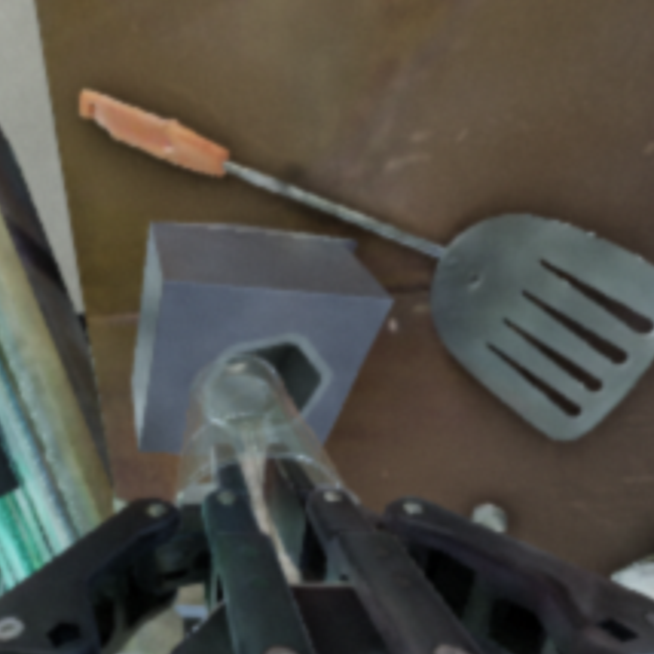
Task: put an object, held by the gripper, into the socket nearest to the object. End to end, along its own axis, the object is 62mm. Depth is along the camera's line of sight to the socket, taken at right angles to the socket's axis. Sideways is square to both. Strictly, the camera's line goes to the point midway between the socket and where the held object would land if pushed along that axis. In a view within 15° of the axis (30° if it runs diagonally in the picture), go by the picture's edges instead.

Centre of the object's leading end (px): (235, 389)
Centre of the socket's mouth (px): (264, 390)
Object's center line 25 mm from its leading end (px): (243, 432)
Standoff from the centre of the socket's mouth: 0.0026 m
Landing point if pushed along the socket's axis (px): (233, 385)

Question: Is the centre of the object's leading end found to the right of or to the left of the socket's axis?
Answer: Left

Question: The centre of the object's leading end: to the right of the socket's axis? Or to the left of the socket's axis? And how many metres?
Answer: 0.0109 m left

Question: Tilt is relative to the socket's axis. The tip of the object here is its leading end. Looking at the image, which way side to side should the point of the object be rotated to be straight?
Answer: Left

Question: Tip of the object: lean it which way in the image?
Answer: Left

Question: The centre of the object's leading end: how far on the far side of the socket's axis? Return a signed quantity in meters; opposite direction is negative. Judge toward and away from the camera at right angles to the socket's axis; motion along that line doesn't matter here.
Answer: -0.0084

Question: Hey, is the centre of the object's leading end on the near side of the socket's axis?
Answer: Yes
